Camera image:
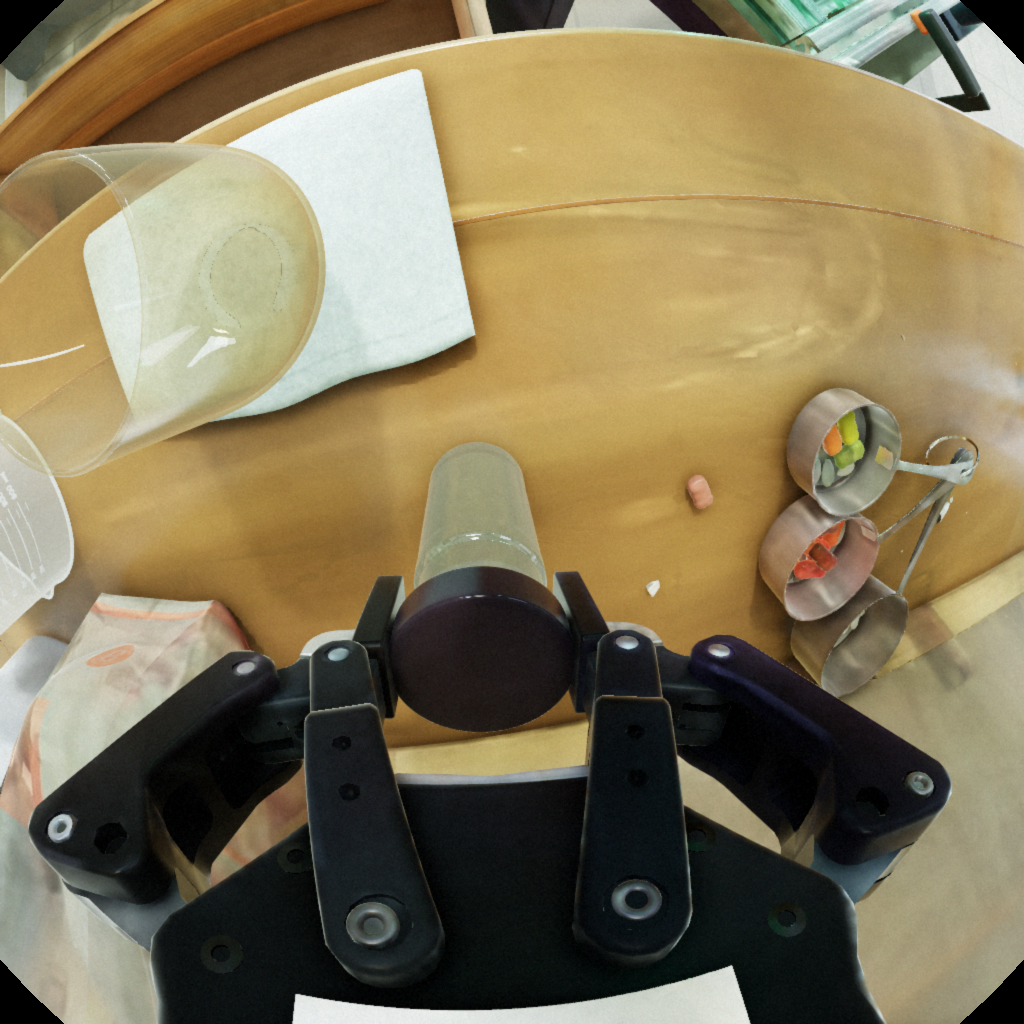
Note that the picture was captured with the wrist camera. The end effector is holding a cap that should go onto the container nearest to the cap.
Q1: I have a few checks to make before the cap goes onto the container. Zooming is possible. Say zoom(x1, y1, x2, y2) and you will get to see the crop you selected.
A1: zoom(340, 430, 650, 740)
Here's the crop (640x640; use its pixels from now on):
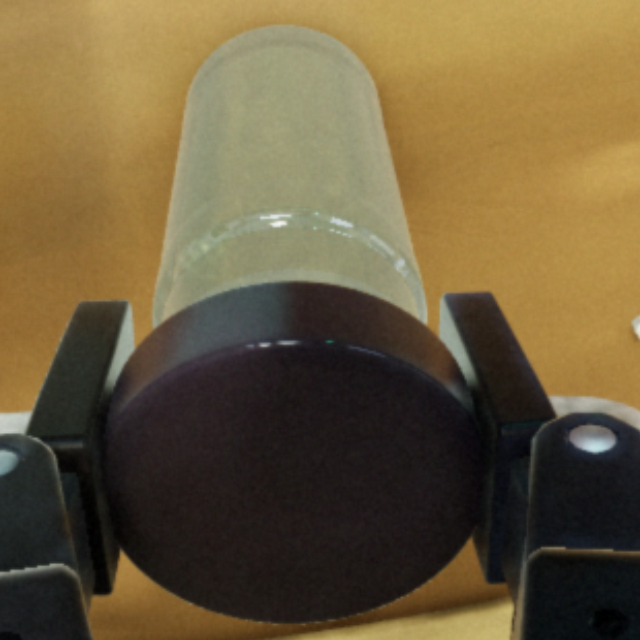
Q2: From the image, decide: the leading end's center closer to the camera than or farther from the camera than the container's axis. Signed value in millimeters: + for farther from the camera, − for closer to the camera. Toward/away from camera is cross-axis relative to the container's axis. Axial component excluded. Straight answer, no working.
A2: -8
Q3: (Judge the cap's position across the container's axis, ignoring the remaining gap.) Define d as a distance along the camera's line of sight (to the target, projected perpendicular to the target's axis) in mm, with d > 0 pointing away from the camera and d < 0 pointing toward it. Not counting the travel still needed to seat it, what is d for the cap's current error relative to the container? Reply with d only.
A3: -8
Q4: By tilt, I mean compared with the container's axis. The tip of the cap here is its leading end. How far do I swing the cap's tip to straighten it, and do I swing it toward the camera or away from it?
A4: 5°, toward the camera
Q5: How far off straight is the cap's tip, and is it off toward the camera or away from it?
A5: 5°, away from the camera
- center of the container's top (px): (292, 379)
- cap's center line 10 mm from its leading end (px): (293, 491)
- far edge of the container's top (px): (296, 472)
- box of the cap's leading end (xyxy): [109, 279, 471, 559]
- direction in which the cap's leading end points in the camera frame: [-0.08, -0.41, 0.91]
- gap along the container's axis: 19 mm
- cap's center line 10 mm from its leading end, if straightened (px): (294, 497)
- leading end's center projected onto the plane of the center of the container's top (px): (287, 336)
